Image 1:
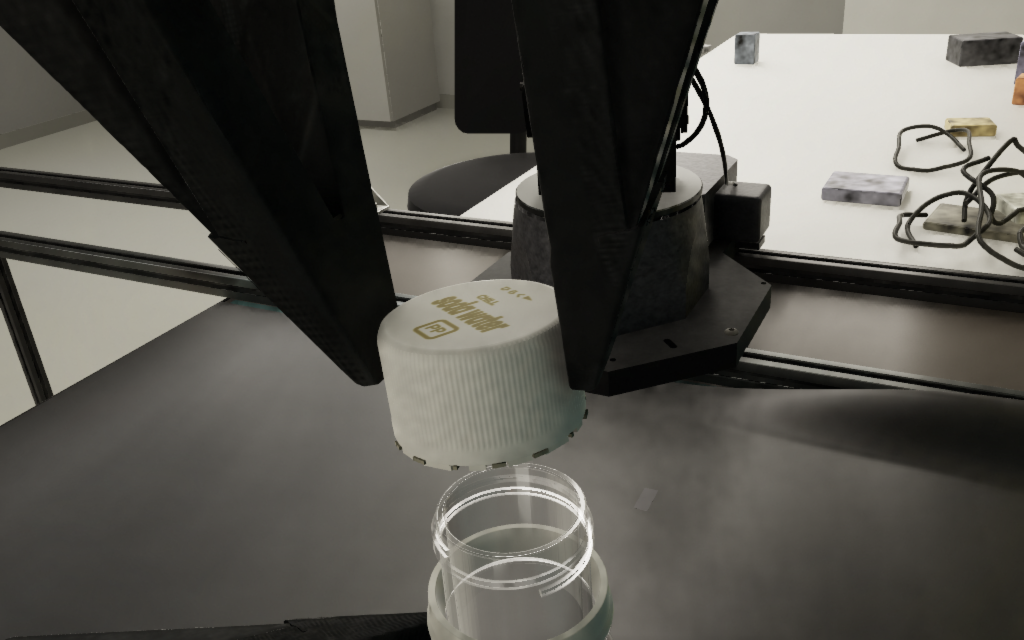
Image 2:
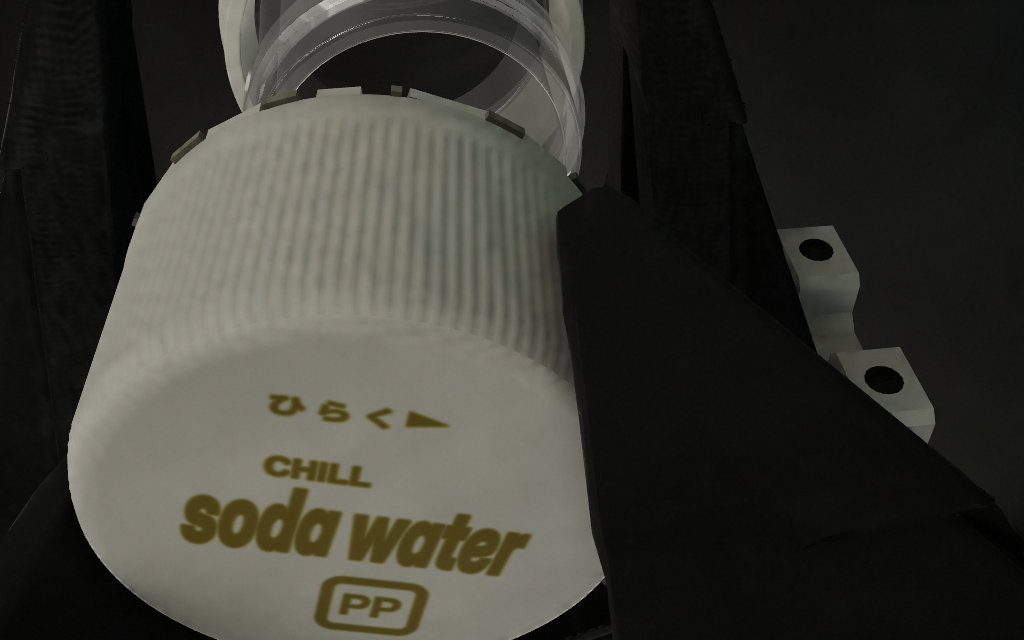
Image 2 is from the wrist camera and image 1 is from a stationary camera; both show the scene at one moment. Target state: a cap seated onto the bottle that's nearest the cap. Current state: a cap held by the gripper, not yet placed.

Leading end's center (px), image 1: (490, 419)
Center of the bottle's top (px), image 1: (510, 506)
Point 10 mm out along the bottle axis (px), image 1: (506, 454)
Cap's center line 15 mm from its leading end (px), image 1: (477, 332)
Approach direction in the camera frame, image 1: [0.07, 0.89, 0.44]
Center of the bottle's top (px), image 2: (421, 165)
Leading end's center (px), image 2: (378, 292)
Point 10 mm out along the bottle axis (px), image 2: (430, 250)
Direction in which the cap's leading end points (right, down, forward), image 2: [-0.04, -0.67, 0.74]
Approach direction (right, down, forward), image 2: [-0.13, -0.68, 0.73]
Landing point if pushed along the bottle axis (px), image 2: (370, 161)
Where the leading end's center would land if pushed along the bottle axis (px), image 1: (498, 495)
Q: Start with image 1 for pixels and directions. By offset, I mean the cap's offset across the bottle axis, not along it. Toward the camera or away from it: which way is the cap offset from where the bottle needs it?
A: Away
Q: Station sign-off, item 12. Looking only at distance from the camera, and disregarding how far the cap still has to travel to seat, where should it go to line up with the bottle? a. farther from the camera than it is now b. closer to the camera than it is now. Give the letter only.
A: b
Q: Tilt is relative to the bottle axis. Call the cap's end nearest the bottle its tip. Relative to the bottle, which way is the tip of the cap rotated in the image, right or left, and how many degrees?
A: Right, 2.9 degrees
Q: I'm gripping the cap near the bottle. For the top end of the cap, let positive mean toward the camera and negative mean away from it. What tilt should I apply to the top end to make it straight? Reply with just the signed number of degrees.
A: 4.2
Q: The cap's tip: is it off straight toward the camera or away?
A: Toward, by 4.2°.
